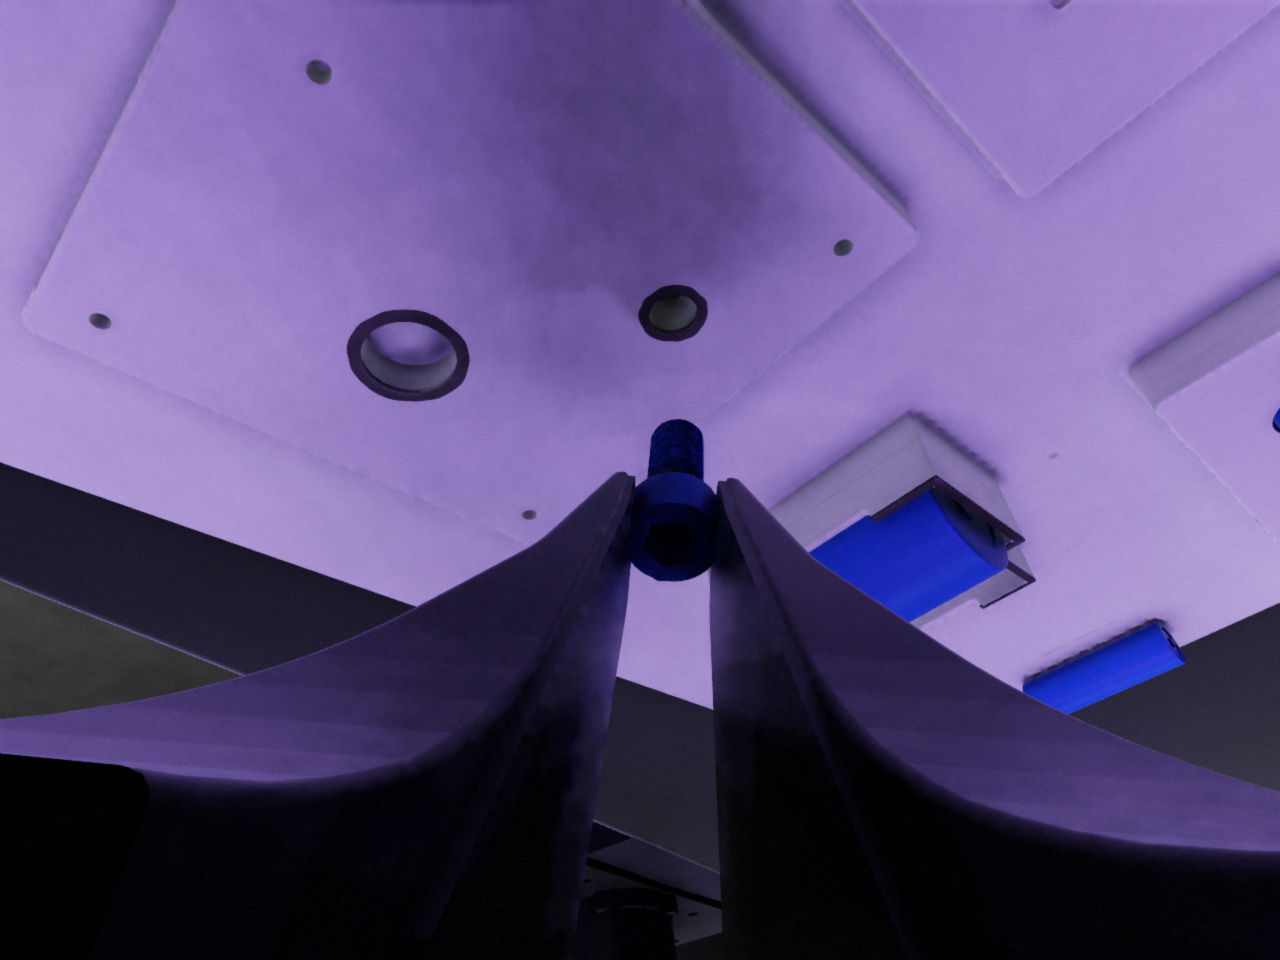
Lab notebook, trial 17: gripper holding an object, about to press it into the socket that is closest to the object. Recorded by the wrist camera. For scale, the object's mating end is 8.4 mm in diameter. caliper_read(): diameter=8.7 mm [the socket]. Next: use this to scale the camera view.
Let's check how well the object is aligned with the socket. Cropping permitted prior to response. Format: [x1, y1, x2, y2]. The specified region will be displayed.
[380, 240, 880, 740]
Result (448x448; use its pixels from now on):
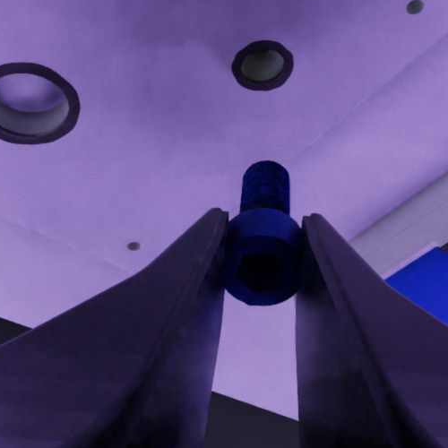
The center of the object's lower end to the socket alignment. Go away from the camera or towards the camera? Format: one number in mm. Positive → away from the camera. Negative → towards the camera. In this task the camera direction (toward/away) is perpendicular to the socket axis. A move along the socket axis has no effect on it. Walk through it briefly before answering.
Leading end at x=266, y=179, socket at x=262, y=66
Gap along the axis ≈ 31.8 mm
Pushed straight in, it lands at x=245, y=67
Its miss has a component of 3.3 px towards the camera
Scale that way ≈ 3.88 px/mm
Offset = 3.3 / 3.88 = 0.9 mm
Final answer: 0.9
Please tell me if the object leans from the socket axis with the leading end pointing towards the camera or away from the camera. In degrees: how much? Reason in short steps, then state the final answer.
If it were straight, the object would be seen about 47° from end-on
It's seen about 29° from end-on
Its rear end leans 47 - 29 = 18° towards the camera, so its leading end points away from the camera
Final answer: away, 18 deg
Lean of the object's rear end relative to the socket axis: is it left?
yes
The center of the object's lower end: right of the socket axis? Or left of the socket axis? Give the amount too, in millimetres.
left, 3.5 mm
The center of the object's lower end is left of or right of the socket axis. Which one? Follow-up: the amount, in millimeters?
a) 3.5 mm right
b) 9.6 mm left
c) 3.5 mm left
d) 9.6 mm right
c
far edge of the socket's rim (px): x=265, y=83
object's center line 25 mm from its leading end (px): x=261, y=259
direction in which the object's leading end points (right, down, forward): [0.06, -0.52, 0.85]
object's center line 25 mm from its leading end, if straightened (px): x=287, y=295
